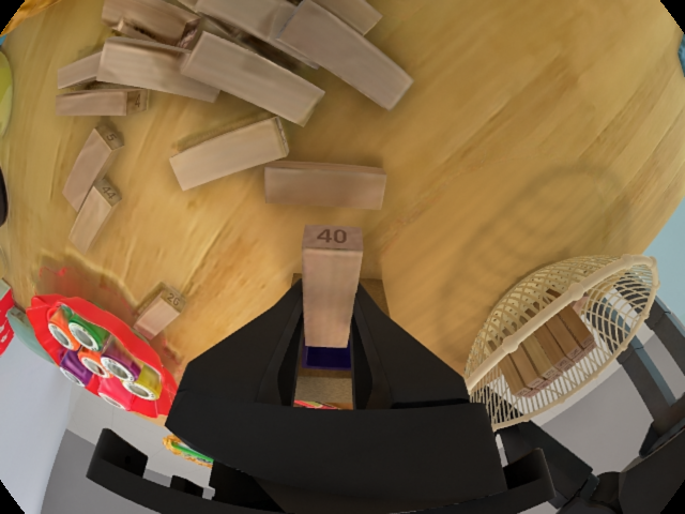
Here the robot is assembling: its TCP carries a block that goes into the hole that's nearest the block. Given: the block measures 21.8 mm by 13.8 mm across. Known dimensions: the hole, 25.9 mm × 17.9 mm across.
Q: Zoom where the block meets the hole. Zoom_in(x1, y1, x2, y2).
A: zoom_in(220, 160, 440, 380)
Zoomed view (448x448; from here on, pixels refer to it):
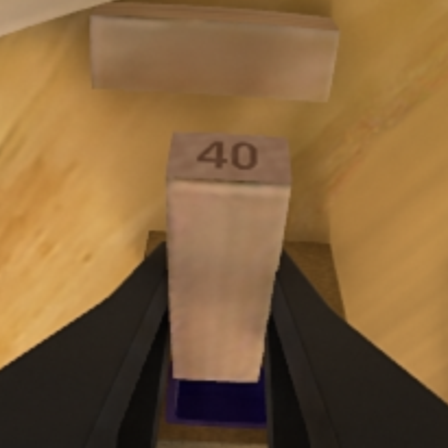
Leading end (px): (216, 359)
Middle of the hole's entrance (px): (225, 394)
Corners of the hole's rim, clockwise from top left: (178, 364), (273, 370), (277, 423), (173, 418)
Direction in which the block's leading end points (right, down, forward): [-0.08, 0.75, 0.66]
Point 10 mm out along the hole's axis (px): (229, 370)
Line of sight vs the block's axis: 32.3°
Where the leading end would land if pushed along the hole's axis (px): (214, 374)
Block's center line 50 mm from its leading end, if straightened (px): (234, 201)
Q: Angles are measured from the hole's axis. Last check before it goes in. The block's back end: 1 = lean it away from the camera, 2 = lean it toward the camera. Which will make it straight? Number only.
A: 1
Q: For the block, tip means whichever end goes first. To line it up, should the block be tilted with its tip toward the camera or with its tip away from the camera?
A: Tilt it 7.6° with its tip toward the camera.
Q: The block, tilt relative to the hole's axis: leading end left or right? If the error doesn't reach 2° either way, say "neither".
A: neither
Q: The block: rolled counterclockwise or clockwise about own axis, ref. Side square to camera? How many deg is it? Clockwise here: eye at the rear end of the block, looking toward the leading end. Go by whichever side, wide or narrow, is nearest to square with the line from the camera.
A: Counterclockwise, 1.3°
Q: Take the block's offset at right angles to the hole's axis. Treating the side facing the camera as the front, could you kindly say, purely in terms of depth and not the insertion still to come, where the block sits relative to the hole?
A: Behind it
